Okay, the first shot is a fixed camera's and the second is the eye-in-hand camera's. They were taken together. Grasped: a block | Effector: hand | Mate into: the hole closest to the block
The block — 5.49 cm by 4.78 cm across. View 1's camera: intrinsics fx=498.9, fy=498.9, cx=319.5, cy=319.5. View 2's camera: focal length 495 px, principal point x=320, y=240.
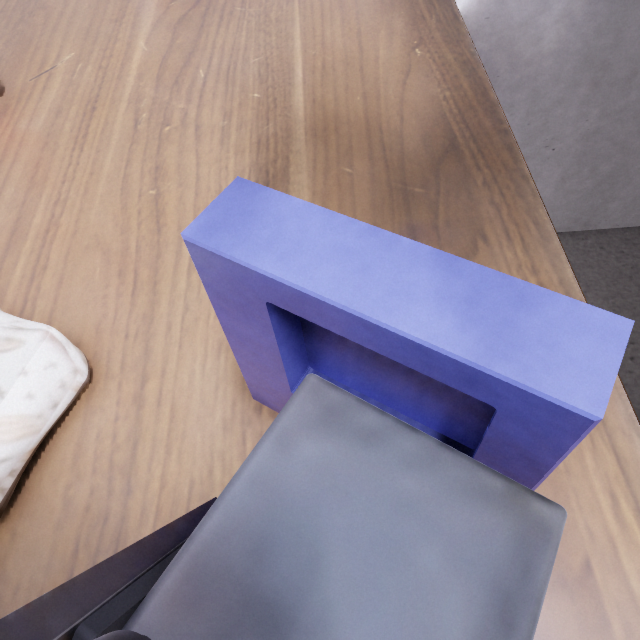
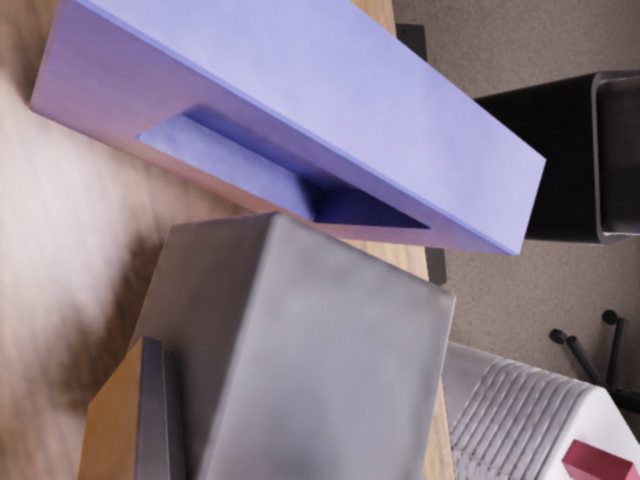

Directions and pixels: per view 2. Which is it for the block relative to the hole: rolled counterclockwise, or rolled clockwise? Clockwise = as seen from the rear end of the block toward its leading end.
Clockwise
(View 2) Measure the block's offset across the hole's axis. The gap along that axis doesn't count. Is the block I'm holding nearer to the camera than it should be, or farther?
It's farther than it should be.
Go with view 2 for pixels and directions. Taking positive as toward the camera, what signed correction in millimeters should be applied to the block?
+9 mm
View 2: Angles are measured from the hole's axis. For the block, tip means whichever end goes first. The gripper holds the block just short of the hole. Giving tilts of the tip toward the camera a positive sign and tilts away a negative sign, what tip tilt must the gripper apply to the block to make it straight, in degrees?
+5°
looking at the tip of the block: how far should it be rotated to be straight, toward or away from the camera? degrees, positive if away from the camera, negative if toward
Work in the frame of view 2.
-5°
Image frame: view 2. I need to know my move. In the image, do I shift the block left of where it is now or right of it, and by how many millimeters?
Left of it, 14 mm
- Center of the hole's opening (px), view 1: x=370, y=399
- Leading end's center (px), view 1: x=408, y=477
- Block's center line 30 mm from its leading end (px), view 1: x=345, y=603
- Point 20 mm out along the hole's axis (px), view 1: x=329, y=467
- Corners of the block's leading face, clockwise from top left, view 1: x=309, y=368, x=572, y=507, x=489, y=568, x=305, y=458
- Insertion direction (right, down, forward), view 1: [0.52, -0.73, 0.45]
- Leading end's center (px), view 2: x=311, y=257
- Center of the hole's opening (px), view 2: x=275, y=181
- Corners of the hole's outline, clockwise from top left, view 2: x=132, y=137, x=201, y=101, x=433, y=229, x=314, y=222
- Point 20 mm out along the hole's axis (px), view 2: x=244, y=264
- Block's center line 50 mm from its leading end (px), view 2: x=254, y=472
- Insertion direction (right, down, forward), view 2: [0.32, -0.94, 0.14]
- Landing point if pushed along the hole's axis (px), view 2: x=328, y=208
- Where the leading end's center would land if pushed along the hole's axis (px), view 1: x=431, y=432
